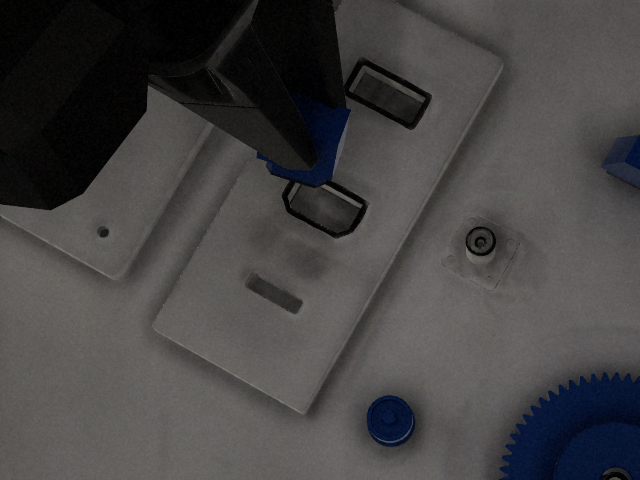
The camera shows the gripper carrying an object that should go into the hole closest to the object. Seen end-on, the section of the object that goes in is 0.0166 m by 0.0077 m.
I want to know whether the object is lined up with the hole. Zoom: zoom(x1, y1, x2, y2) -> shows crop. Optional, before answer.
zoom(160, 80, 380, 300)
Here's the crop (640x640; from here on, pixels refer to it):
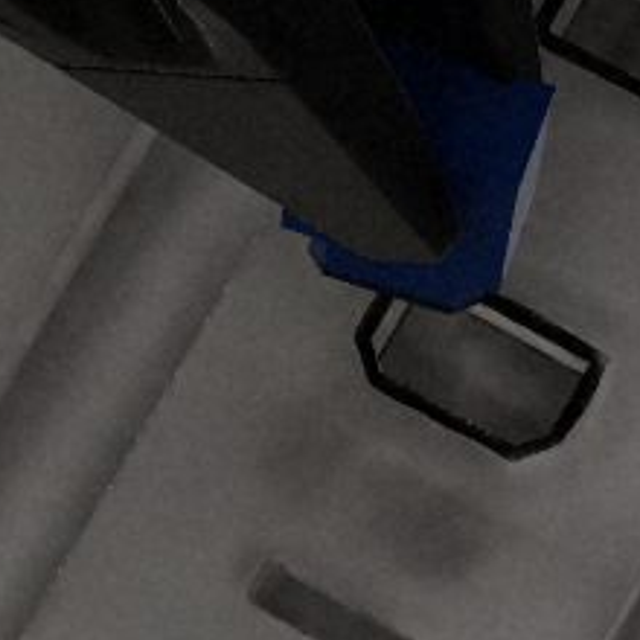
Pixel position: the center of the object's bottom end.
(398, 262)
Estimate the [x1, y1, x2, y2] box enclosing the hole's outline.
[374, 269, 587, 443]
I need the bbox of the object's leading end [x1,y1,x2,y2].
[311, 207, 493, 312]
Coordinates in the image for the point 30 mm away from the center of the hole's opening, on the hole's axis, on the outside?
(451, 294)
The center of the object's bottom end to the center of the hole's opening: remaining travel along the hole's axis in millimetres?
Hard to tell when looking along the axis: roughly 0 to 49 mm. A look from the side would help.
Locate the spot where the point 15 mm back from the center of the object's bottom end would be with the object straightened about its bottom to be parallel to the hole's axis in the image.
(384, 226)
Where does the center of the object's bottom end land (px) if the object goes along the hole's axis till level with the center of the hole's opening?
(421, 322)
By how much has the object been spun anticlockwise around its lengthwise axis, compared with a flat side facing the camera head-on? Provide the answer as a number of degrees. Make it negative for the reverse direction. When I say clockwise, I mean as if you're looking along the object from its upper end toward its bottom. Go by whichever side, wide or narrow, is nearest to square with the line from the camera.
-9
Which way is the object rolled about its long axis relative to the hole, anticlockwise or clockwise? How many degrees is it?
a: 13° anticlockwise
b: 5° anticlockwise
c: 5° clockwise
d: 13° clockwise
a
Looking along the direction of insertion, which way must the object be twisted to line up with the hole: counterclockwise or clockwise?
clockwise
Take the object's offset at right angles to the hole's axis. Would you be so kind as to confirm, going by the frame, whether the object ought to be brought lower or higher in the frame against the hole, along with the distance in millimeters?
Lower, 3.9 mm
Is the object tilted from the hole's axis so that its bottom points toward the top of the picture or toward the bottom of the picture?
down
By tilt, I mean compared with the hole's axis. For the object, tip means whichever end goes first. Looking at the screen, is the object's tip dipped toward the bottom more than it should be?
Yes
